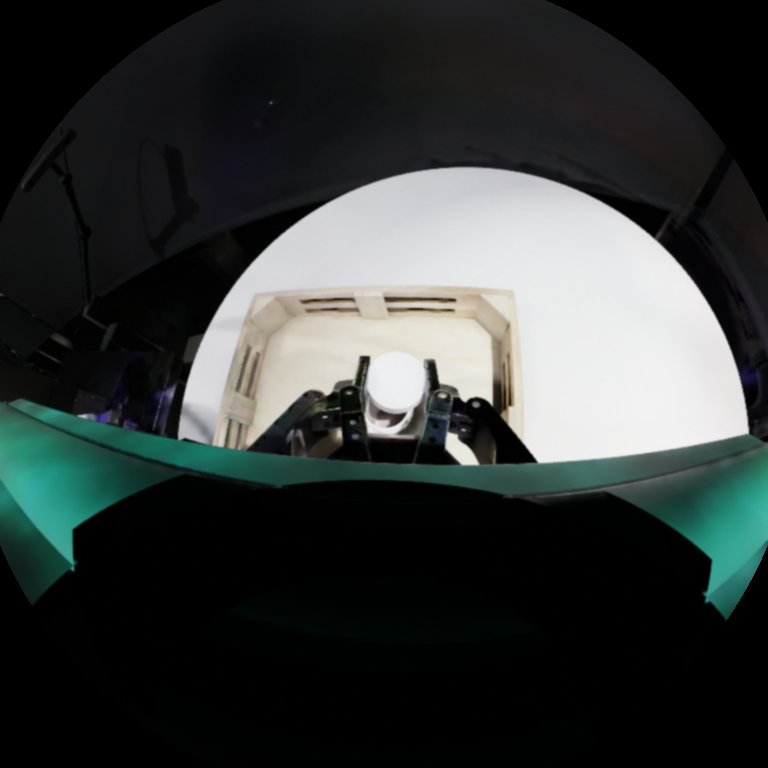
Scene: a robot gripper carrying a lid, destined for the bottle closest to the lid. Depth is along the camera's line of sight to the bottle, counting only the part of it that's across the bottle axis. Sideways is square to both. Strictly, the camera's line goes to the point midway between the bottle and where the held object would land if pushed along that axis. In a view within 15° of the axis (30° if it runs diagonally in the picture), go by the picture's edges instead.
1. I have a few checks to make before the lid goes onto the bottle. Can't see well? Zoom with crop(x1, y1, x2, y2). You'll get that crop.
crop(300, 280, 470, 450)
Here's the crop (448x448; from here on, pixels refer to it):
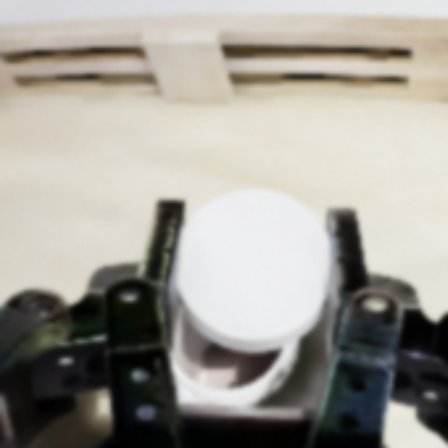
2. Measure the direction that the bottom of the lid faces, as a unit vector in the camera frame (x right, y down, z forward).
[0.02, 0.32, 0.95]
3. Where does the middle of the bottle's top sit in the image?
(225, 329)
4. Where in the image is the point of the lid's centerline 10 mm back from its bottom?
(254, 262)
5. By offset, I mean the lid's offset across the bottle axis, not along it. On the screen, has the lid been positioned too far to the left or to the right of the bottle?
It has been positioned too far to the right.
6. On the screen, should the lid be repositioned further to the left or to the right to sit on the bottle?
It should be repositioned further to the left.
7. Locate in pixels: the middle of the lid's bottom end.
(253, 276)
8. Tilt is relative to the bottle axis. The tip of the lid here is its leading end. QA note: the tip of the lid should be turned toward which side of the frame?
Right
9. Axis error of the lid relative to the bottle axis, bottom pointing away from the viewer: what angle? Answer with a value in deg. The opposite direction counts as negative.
3
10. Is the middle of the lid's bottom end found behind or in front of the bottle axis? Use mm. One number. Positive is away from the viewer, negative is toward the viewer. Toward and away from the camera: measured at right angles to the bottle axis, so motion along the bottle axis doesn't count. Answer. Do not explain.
8.1
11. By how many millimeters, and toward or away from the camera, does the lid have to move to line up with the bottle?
8.1 mm toward the camera.
